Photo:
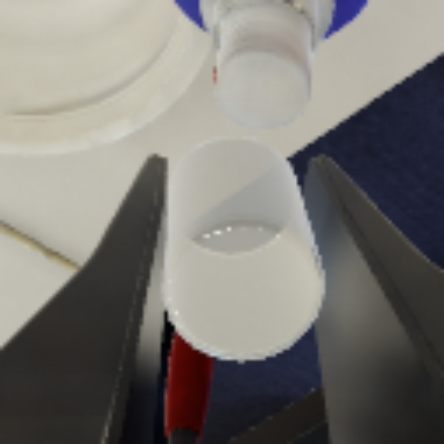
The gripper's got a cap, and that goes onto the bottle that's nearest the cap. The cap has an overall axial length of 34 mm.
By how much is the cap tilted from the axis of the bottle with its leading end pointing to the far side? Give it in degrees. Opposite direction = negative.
21.8
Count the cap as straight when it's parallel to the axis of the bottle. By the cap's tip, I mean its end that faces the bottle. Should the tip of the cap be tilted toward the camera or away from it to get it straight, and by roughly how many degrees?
Toward the camera, 21.8°
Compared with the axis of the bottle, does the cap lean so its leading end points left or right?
left
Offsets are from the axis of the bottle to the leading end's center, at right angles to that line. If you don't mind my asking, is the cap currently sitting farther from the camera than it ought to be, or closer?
farther
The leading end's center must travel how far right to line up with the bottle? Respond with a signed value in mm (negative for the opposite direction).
4
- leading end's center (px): (232, 197)
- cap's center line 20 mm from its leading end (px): (239, 248)
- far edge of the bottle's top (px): (260, 132)
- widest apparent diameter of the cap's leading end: 132 px
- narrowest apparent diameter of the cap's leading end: 122 px
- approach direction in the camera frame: [0.02, -0.65, 0.76]
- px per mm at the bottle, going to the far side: 4.5
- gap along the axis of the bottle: 18 mm
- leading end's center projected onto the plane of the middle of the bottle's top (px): (237, 129)
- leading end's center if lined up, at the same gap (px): (259, 161)
